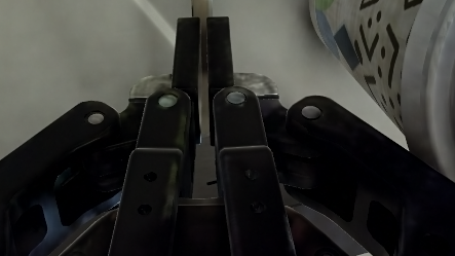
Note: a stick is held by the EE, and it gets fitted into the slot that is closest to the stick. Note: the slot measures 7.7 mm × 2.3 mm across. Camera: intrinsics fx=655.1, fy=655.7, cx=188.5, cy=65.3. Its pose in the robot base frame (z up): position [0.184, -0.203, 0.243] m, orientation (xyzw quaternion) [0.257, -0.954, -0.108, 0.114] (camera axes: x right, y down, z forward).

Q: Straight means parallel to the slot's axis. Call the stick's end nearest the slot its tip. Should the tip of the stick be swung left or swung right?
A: It should be swung right.
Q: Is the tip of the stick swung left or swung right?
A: It's swung left.
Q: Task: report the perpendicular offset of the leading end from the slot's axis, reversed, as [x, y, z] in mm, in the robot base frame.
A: [-0.3, -0.3, 2.1]
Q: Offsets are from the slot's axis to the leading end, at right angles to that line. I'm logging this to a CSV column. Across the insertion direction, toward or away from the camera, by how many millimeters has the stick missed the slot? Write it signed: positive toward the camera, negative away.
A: -2.0
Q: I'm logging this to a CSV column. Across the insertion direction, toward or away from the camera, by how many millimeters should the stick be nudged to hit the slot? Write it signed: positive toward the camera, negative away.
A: 2.0
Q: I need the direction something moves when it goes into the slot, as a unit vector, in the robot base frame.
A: [-0.67, 0.74, 0.00]
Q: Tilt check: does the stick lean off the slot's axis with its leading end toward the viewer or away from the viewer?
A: Away
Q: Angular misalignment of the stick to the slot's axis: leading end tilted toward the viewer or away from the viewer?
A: Away
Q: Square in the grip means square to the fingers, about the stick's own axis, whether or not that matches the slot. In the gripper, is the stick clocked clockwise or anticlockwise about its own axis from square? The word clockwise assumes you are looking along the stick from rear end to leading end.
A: Anticlockwise
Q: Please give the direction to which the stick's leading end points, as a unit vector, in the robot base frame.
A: [-0.56, 0.82, -0.12]
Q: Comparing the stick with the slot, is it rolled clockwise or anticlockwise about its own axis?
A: Anticlockwise
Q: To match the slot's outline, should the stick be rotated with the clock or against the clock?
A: with
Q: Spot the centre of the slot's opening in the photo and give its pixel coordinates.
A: x=217, y=181
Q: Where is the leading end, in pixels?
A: x=206, y=132
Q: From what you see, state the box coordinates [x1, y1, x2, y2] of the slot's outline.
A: [206, 177, 229, 185]
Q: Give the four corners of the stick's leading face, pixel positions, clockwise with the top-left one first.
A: x=196, y=133, x=214, y=129, x=216, y=131, x=197, y=135
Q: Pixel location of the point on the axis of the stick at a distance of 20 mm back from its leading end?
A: x=204, y=78
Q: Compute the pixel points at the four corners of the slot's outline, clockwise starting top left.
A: x=206, y=182, x=227, y=177, x=229, y=180, x=207, y=185
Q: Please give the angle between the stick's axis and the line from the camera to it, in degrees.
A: 61
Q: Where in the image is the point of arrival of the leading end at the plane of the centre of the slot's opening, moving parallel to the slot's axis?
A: x=215, y=179
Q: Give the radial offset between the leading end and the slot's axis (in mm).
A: 2.1
